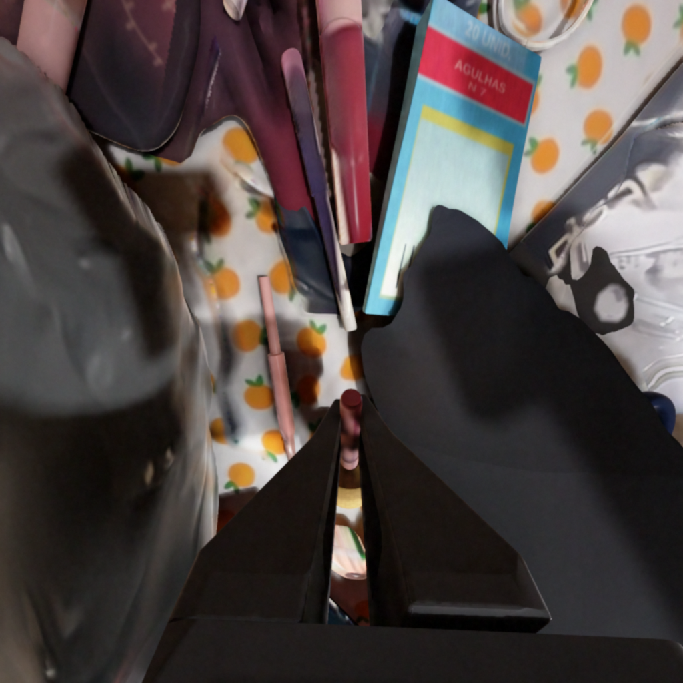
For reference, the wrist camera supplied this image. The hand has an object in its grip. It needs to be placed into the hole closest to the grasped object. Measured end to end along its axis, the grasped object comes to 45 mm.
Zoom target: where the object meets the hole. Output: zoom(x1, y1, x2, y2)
zoom(280, 410, 400, 530)
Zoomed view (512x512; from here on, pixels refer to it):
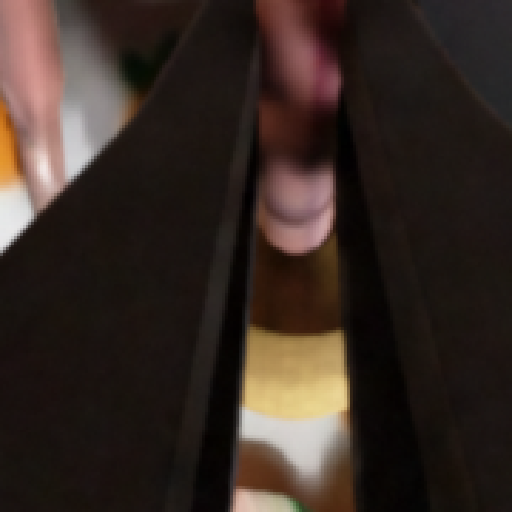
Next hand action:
Move the object 4.7 mm further from the camera. Then guide it straight in.
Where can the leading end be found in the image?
[294, 211]
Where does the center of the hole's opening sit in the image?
[297, 202]
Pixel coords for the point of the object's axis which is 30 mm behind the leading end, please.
[301, 50]
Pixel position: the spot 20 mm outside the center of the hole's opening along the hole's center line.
[304, 102]
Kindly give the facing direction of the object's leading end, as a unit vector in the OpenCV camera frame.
[0.00, 0.79, 0.61]
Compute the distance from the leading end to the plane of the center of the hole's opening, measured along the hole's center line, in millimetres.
6.5 mm
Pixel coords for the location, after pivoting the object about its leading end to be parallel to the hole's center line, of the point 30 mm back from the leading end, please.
[304, 43]
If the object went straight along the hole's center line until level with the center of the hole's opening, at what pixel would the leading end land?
[292, 241]
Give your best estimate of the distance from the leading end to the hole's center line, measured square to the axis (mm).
4.7 mm
